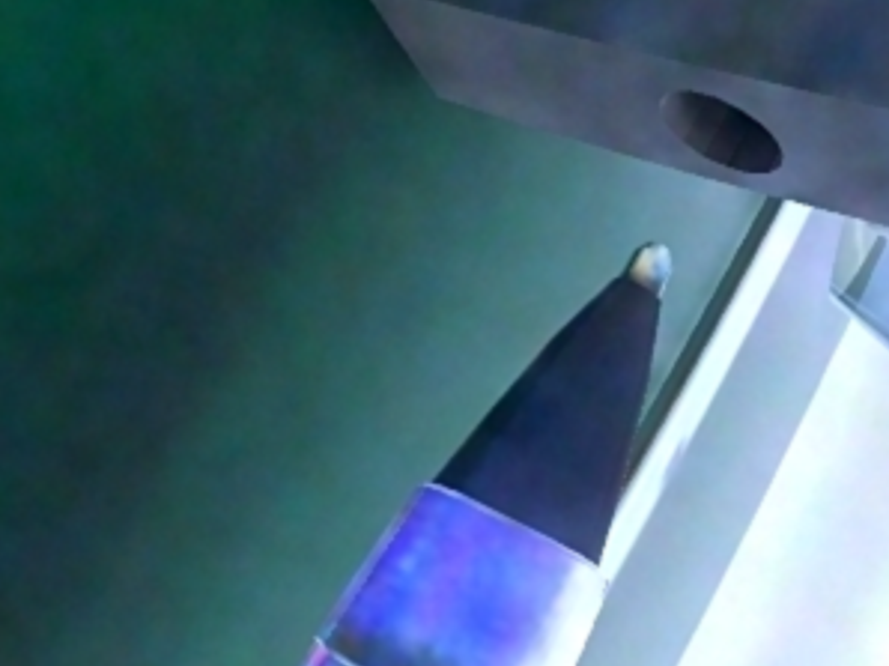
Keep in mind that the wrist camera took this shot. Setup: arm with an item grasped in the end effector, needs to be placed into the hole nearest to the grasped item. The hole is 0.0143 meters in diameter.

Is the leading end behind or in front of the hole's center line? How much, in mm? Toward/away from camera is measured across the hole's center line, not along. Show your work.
Leading end at (659, 247), hole at (720, 133)
Gap along the axis ≈ 13.6 mm
Pushed straight in, it lands at (716, 143)
Its miss has a component of 10.5 px away from the viewer
Scale that way ≈ 3.98 px/mm
Offset = 10.5 / 3.98 = 2.6 mm
=> 2.6 mm behind

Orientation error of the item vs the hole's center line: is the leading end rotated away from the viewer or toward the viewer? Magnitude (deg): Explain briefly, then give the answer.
If it were straight, the item would be seen about 71° from end-on
It's seen about 69° from end-on
Its tail end leans 71 - 69 = 2° toward the viewer, so its leading end points away from the viewer
=> 2° away

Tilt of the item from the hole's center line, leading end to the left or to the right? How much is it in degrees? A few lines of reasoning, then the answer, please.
Leading end at (659, 247)
30 mm back along its center line: (525, 505)
If it were straight, that would be at (517, 501)
The difference has a component of 9.4 px to the right
At about 10.7 px/mm, that's 9.4 / 10.7 = 0.9 mm
Its tail end leans asin(0.9 / 30) = 2° that way, so its leading end points to the left
=> 2° left

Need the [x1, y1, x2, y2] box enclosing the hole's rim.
[659, 90, 783, 173]

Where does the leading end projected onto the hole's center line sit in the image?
(662, 239)
